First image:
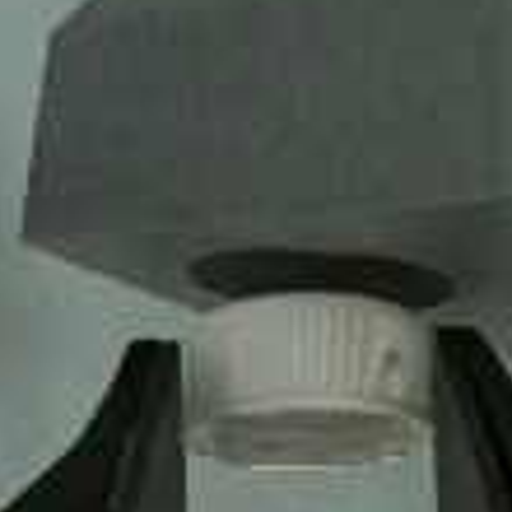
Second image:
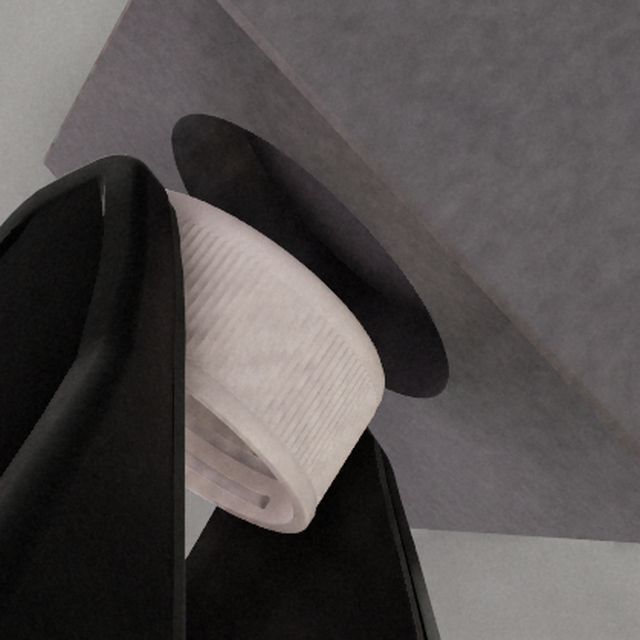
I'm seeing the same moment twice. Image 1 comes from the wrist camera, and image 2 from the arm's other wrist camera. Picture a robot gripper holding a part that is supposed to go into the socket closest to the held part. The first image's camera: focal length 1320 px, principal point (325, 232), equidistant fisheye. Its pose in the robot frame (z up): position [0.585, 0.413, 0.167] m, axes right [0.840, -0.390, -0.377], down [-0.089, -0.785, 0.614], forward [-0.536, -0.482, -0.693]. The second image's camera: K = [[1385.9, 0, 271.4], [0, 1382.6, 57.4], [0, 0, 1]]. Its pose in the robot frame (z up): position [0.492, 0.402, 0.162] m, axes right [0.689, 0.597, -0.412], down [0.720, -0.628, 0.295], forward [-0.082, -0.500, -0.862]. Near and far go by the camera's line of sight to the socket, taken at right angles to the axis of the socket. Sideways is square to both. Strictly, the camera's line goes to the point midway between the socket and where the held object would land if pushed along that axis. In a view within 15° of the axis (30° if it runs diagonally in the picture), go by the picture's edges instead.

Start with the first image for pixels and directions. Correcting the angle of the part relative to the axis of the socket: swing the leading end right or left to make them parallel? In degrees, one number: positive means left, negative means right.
-5
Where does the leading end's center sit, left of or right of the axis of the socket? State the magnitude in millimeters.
Left, 2 mm
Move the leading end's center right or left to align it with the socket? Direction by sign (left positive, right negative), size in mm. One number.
-2
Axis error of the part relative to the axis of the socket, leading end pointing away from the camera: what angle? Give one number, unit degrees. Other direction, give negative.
8
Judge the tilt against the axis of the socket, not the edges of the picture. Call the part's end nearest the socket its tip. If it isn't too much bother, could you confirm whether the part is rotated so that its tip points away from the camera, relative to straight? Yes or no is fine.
Yes
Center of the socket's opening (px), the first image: (322, 284)
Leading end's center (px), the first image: (305, 330)
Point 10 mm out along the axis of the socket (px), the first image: (316, 363)
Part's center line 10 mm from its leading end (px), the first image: (307, 408)
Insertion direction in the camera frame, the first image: [0.07, -0.96, 0.27]
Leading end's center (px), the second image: (250, 292)
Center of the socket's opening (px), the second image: (302, 259)
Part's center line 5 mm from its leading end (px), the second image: (217, 336)
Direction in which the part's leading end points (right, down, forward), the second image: [0.56, -0.69, 0.46]
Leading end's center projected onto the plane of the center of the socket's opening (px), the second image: (296, 246)
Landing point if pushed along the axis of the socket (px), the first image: (309, 282)
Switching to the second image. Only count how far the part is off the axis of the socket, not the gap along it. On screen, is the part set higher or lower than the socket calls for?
higher
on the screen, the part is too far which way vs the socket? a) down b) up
b
